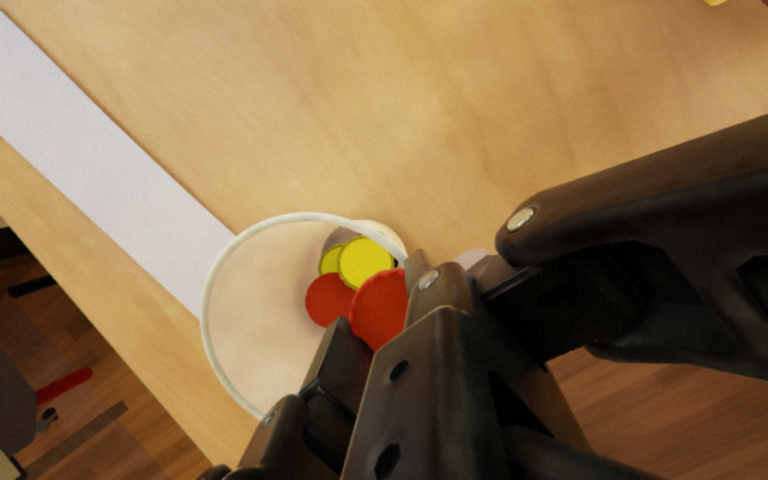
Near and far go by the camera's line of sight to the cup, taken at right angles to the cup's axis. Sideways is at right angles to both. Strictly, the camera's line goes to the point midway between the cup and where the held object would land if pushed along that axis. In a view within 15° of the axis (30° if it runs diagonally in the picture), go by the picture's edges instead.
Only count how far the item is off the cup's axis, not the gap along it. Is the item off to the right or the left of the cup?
It's off to the right.

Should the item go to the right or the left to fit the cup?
It should go to the left.

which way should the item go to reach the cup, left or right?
left

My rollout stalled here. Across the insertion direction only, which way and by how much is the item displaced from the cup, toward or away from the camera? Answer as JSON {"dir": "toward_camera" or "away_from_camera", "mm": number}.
{"dir": "toward_camera", "mm": 23}

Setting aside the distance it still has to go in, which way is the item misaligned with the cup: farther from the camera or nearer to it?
Nearer

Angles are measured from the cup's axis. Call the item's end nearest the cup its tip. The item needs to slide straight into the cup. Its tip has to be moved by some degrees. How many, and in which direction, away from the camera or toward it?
3 degrees, toward the camera.

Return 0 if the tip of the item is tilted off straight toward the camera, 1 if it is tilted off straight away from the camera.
1

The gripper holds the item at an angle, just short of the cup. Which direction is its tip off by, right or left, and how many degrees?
Left, 4 degrees
